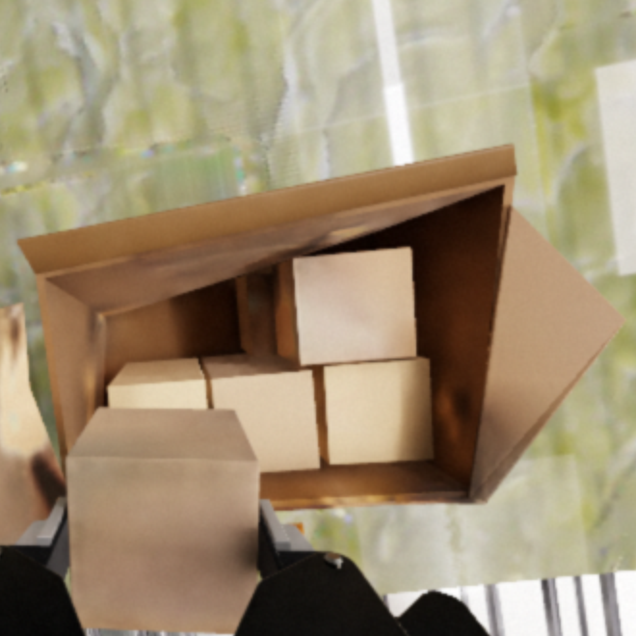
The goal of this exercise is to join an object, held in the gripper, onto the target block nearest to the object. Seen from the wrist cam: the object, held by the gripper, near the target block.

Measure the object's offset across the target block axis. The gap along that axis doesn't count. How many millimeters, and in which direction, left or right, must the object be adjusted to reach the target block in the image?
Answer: 5.2 mm, left
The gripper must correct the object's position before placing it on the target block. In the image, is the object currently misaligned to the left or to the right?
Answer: To the right
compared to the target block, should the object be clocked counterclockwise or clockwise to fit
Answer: counterclockwise
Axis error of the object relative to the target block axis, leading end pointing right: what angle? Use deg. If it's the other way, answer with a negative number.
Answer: -1
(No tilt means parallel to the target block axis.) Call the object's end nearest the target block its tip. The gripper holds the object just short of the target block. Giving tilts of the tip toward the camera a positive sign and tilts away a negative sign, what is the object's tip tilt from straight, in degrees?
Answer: +4°
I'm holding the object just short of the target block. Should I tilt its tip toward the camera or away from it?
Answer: Away from the camera.
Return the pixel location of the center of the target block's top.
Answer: (159, 431)
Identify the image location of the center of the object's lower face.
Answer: (166, 472)
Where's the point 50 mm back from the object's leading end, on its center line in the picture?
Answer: (166, 538)
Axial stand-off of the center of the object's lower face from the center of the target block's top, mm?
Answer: Unclear at this size: roughly 45 to 73 mm. A closer look would help.
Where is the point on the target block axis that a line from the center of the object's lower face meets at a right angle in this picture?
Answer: (153, 476)
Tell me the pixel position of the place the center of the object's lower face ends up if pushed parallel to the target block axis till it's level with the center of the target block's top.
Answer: (169, 428)
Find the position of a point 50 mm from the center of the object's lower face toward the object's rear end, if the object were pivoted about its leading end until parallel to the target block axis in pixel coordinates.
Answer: (163, 528)
